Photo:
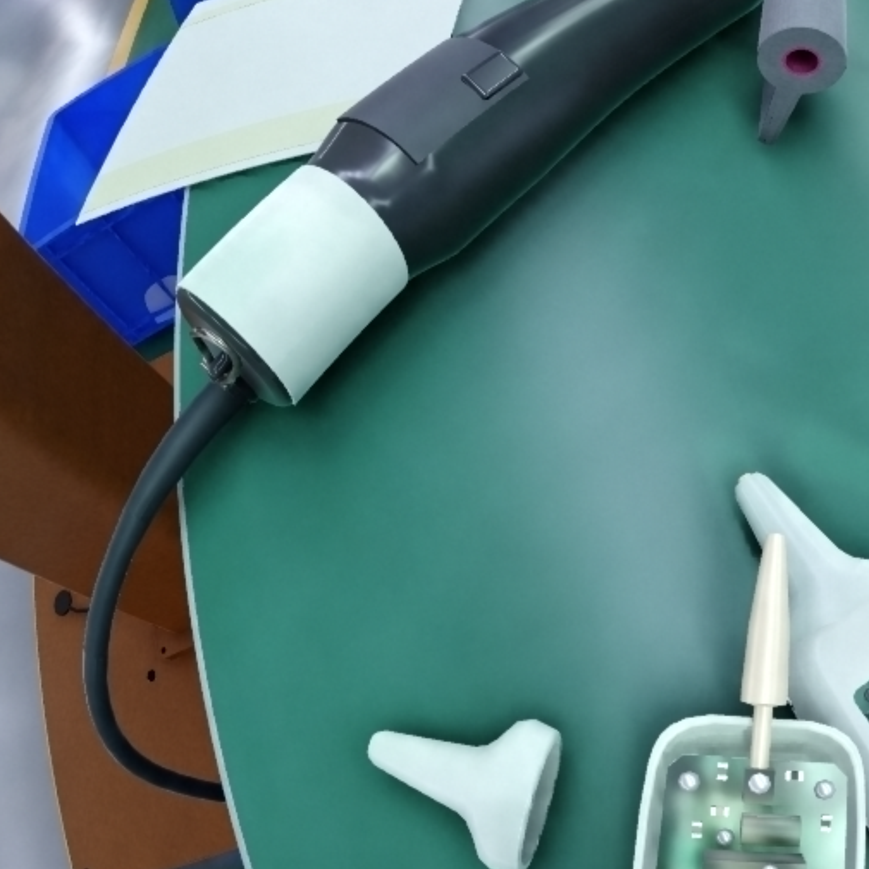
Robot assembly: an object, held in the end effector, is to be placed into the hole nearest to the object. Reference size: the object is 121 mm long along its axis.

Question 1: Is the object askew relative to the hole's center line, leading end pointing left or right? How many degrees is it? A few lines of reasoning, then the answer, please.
Leading end at (775, 535)
30 mm back along its center line: (761, 739)
If it were straight, that would be at (764, 740)
The difference has a component of 3.6 px left
At about 7.06 px/mm, that's 3.6 / 7.06 = 0.5 mm
Its rear end leans asin(0.5 / 30) = 1° that way, so its leading end points right
Answer: right, 1°
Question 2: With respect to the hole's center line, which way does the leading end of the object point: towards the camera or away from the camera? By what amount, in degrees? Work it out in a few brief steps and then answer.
If it were straight, the object would be seen about 71° from end-on
It's seen about 81° from end-on
Its rear end leans 81 - 71 = 10° away from the camera, so its leading end points towards the camera
Answer: towards, 10°
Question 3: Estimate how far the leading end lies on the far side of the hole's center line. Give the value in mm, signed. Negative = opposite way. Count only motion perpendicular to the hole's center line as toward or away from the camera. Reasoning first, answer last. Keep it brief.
Leading end at (775, 535), hole at (801, 61)
Gap along the axis ≈ 118.4 mm
Pushed straight in, it lands at (800, 49)
Its miss has a component of 11.9 px towards the camera
Scale that way ≈ 3.33 px/mm
Offset = 11.9 / 3.33 = 3.6 mm
Answer: -3.6
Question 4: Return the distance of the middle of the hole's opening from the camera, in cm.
19.1 cm
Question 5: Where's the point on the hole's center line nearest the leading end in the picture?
(777, 543)
